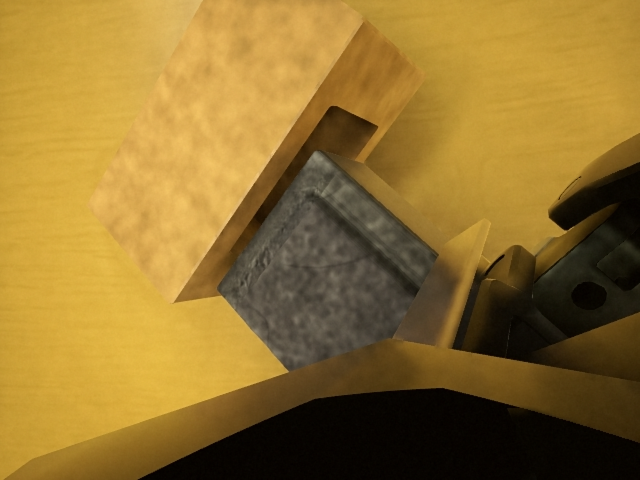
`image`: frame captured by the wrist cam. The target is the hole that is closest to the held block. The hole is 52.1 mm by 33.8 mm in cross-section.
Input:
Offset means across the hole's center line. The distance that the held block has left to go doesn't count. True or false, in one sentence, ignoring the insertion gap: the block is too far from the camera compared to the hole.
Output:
False, it is not too far from the camera.

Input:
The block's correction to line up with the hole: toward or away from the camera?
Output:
Away

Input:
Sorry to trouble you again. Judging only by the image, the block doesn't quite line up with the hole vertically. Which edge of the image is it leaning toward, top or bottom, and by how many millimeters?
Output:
Bottom, 11 mm

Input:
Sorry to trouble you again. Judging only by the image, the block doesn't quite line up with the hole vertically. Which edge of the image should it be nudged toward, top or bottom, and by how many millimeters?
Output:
Top, 11 mm

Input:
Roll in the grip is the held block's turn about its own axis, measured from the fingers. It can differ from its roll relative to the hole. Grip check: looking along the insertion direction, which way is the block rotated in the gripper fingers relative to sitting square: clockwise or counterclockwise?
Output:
Counterclockwise

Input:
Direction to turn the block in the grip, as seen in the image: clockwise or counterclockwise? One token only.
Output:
clockwise
